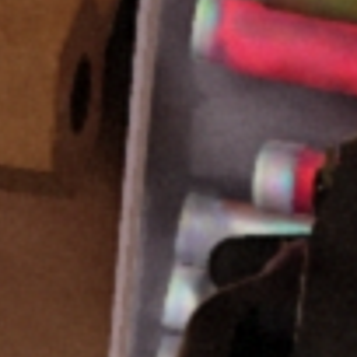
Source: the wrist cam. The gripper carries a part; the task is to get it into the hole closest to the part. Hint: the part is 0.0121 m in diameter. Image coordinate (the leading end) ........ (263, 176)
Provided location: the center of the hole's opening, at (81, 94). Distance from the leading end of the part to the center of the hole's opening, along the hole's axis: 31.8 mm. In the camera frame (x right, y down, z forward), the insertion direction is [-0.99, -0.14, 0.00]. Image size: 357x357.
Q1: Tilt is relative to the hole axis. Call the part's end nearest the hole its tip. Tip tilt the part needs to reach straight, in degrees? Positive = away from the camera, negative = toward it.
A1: -11.4°
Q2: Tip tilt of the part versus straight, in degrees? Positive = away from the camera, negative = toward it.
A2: +11.4°
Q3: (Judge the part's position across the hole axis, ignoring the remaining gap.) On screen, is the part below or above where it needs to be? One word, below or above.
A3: below
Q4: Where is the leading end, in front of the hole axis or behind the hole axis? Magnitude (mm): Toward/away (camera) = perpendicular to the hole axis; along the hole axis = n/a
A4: Can't tell exactly from this view: somewhere between 9 mm in front and 2 mm behind. A closer look or another angle would help.
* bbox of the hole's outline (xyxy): [70, 53, 91, 135]
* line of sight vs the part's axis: 75.3°
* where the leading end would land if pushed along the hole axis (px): (74, 150)
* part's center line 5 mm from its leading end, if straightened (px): (293, 180)
